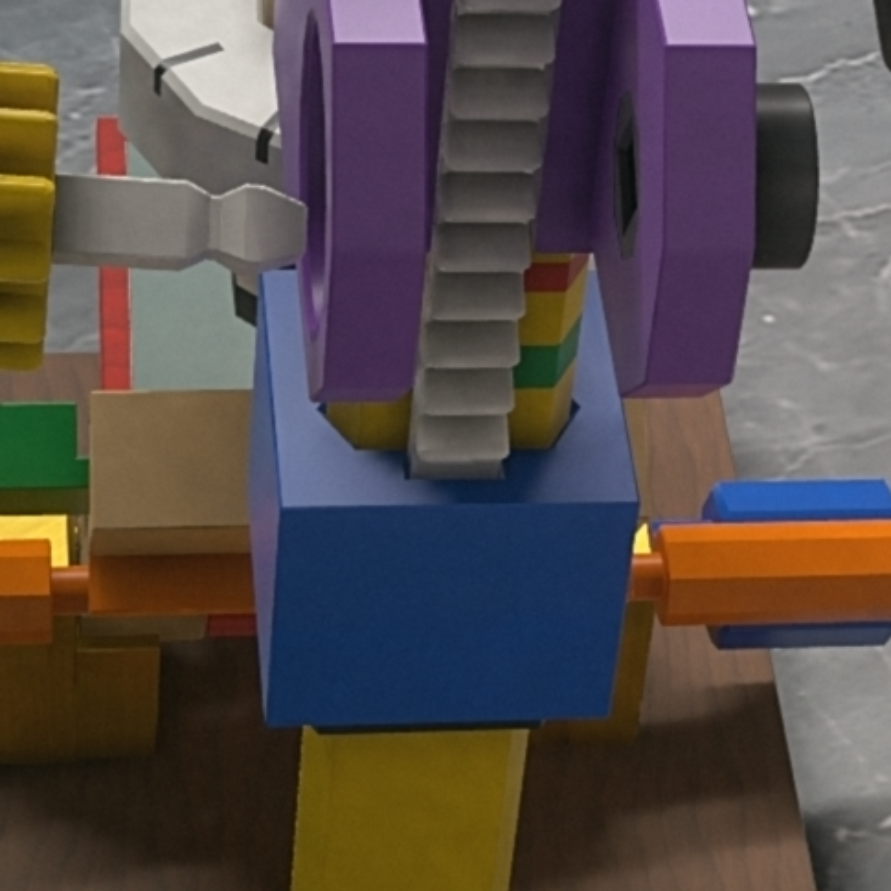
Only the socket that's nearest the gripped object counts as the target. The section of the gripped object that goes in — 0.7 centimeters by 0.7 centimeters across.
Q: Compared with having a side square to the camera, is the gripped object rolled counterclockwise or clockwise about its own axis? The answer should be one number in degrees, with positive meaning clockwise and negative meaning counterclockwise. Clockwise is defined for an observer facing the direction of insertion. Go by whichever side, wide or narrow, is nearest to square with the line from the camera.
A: -10

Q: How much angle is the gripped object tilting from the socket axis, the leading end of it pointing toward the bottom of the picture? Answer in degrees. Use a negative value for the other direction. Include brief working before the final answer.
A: Leading end at (304, 233)
20 mm back along its center line: (73, 219)
If it were straight, that would be at (73, 234)
The difference has a component of 14.9 px toward the top of the picture
At about 11.47 px/mm, that's 14.9 / 11.47 = 1.3 mm
Its tail end leans asin(1.3 / 20) = 4° that way, so its leading end points toward the bottom of the picture
Answer: 4

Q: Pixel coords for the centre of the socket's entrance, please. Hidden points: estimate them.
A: (627, 176)

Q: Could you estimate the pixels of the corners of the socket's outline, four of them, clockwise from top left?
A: (631, 121), (636, 203), (623, 230), (618, 149)

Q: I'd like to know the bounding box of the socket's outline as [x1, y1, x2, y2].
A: [618, 121, 636, 230]

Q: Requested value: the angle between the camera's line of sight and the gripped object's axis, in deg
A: 85°

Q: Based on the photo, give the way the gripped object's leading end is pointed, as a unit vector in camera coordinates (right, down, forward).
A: [0.97, 0.05, 0.24]

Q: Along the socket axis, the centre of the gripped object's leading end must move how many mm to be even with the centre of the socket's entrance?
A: 28.8 mm

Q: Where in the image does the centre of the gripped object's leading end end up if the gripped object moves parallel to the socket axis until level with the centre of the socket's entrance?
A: (626, 231)

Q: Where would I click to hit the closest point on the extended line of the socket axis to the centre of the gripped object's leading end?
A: (304, 176)
